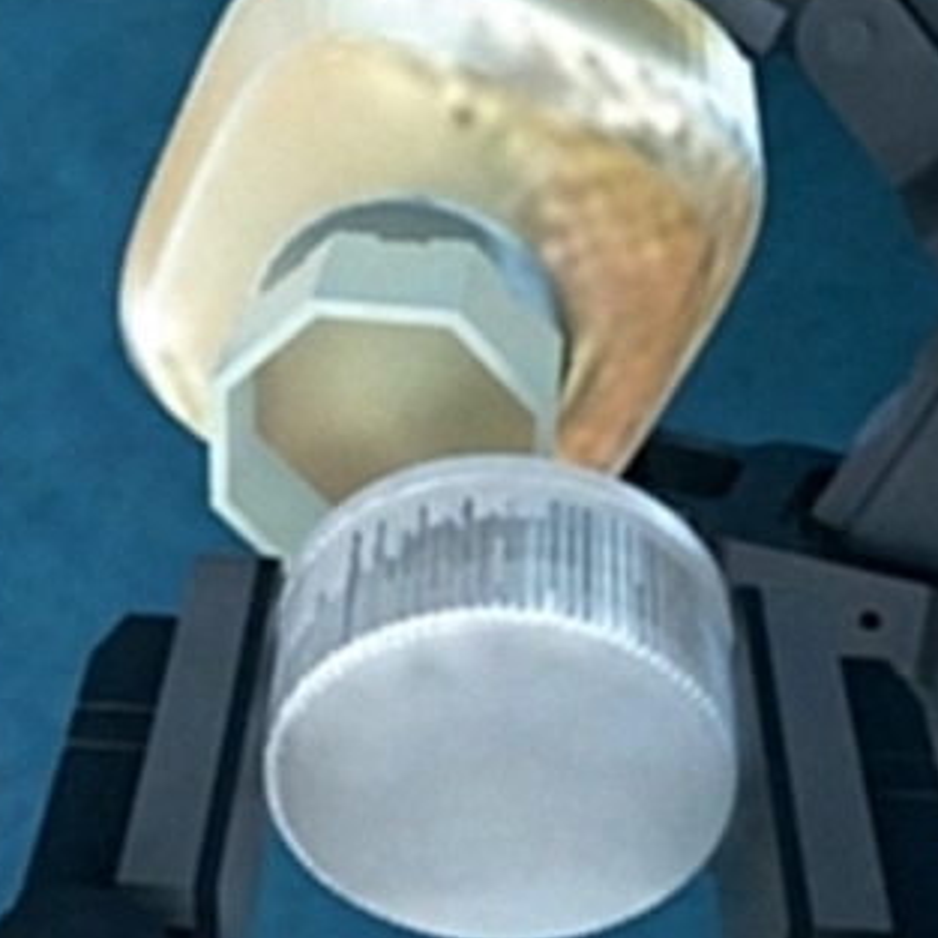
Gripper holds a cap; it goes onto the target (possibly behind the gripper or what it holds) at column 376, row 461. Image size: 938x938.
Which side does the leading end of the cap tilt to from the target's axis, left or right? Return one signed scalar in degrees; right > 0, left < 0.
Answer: -4
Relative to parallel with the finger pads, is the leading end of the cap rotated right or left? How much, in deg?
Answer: 0°
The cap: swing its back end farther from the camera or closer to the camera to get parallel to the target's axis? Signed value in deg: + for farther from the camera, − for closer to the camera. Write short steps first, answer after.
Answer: If it were straight, the cap would be seen about 35° from end-on
It's seen about 41° from end-on
Its back end leans 41 - 35 = 6° farther from the camera, so its leading end points closer to the camera
Answer: -6
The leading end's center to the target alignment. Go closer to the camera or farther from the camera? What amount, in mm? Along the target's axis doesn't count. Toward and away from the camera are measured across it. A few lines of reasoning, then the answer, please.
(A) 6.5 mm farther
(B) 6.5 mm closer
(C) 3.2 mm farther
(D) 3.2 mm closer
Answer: Leading end at (503, 635), target at (376, 461)
Gap along the axis ≈ 12.4 mm
Pushed straight on, it lands at (514, 555)
Its miss has a component of 65.1 px farther from the camera
Scale that way ≈ 9.95 px/mm
Offset = 65.1 / 9.95 = 6.5 mm
Answer: B
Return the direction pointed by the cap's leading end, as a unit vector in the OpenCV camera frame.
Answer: [0.07, -0.62, 0.78]
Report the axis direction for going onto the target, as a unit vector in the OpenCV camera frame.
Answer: [0.13, -0.52, 0.85]
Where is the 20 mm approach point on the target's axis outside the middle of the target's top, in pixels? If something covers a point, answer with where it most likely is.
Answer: (341, 589)
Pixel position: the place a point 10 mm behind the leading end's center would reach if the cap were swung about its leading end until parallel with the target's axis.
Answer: (493, 709)
